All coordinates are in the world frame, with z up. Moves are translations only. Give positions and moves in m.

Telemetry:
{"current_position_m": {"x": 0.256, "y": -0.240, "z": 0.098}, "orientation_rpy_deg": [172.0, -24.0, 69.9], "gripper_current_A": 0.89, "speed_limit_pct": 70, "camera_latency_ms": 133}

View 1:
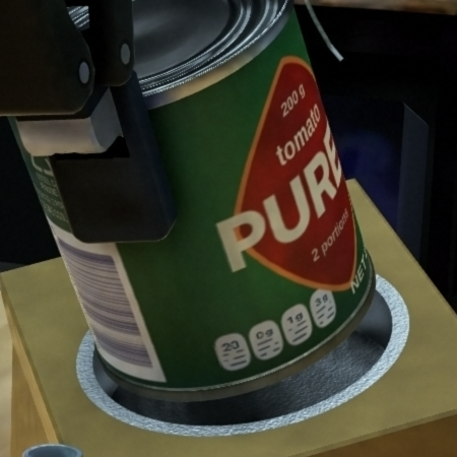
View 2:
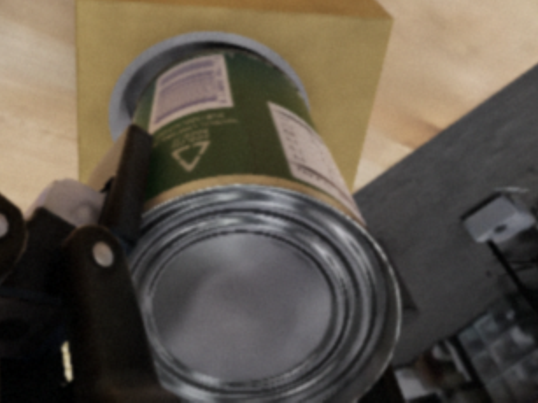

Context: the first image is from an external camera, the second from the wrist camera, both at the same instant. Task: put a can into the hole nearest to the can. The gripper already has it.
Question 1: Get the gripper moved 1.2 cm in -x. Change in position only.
{"x": -0.012, "y": 0.000, "z": 0.000}
